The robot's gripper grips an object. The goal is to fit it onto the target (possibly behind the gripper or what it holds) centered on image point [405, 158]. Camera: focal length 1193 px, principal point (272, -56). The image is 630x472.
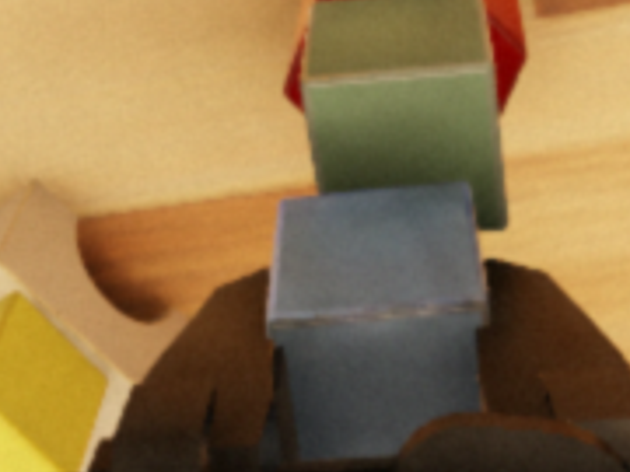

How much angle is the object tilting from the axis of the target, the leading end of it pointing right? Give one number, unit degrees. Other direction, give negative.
-5

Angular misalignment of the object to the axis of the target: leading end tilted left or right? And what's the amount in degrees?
5° left

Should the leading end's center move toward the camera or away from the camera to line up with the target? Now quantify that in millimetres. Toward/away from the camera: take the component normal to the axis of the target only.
17.7 mm toward

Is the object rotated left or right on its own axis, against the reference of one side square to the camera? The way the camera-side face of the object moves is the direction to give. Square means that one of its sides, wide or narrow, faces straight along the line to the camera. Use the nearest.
right

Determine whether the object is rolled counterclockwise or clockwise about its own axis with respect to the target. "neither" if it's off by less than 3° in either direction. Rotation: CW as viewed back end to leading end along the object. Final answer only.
neither
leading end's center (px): (380, 265)
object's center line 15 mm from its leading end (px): (388, 329)
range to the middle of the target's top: 18.5 cm
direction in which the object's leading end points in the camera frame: [0.00, -0.36, 0.93]
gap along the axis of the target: 2.8 mm
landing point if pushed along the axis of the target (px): (380, 254)
